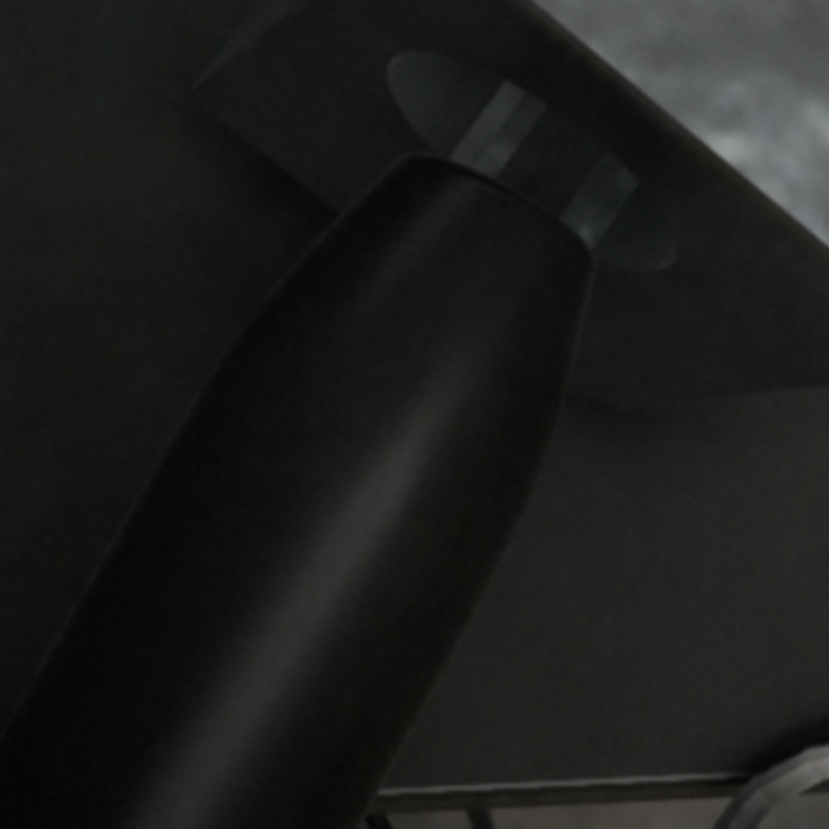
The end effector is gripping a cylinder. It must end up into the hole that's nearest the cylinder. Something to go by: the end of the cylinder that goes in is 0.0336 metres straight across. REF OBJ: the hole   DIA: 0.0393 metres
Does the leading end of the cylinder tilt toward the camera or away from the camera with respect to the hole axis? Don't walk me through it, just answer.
Toward
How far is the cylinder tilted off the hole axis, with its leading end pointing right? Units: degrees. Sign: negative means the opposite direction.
-6
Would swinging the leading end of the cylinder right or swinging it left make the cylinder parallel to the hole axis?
Right
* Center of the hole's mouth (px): x=529, y=164
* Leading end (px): x=505, y=200
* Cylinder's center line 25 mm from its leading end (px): x=395, y=393
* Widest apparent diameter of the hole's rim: 346 px
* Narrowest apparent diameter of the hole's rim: 110 px
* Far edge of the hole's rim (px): x=500, y=206
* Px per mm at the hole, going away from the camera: 2.8
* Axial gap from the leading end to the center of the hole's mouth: 5.1 mm
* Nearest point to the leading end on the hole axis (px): x=505, y=199
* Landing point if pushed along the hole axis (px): x=529, y=165
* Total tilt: 10 deg
